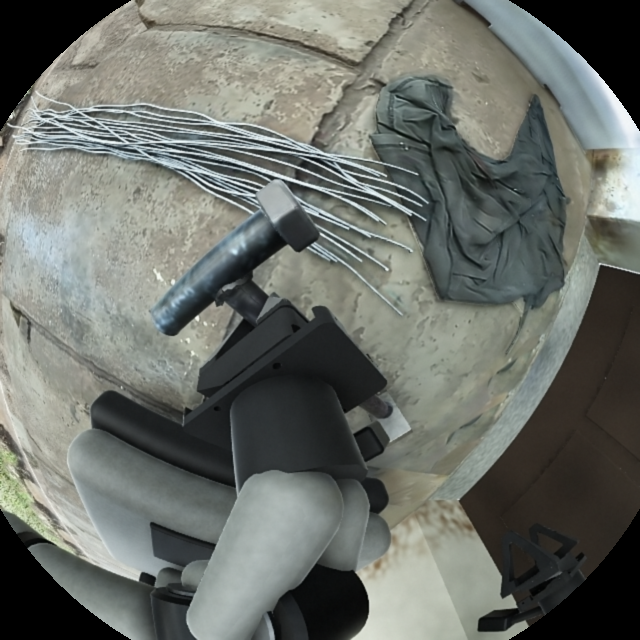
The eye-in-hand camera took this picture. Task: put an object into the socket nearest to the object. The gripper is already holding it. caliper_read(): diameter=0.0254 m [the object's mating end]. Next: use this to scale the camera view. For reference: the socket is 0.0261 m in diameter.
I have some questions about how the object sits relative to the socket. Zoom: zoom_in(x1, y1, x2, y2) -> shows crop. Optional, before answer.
zoom_in(330, 360, 430, 460)
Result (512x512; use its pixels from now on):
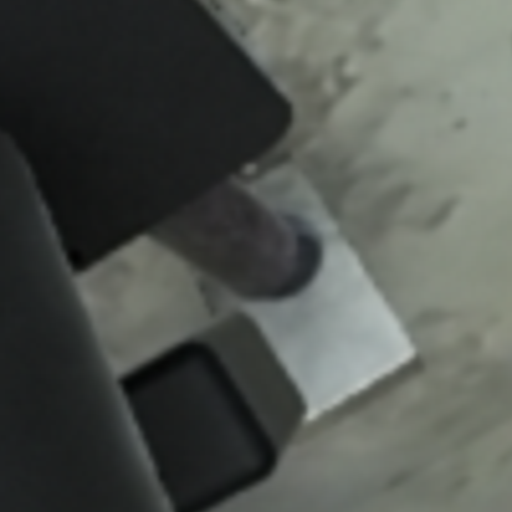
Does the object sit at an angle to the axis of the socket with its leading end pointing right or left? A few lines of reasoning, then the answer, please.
Leading end at (257, 258)
30 mm back along its center line: (215, 223)
If it were straight, that would be at (233, 225)
The difference has a component of 18.5 px left
At about 3.79 px/mm, that's 18.5 / 3.79 = 4.9 mm
Its back end leans asin(4.9 / 30) = 9° that way, so its leading end points right
=> right
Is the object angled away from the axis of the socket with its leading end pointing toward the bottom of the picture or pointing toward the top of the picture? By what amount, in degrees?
3° down
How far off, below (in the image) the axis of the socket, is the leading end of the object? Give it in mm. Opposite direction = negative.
3.2
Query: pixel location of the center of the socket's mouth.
(275, 255)
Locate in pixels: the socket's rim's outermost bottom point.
(280, 298)
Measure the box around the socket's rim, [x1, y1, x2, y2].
[231, 213, 320, 298]
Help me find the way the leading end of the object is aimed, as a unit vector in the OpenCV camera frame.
[0.55, 0.57, 0.61]
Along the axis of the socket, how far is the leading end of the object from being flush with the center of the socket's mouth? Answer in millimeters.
Hard to tell at this size: probably 0 to 28 mm. A closer look would help.
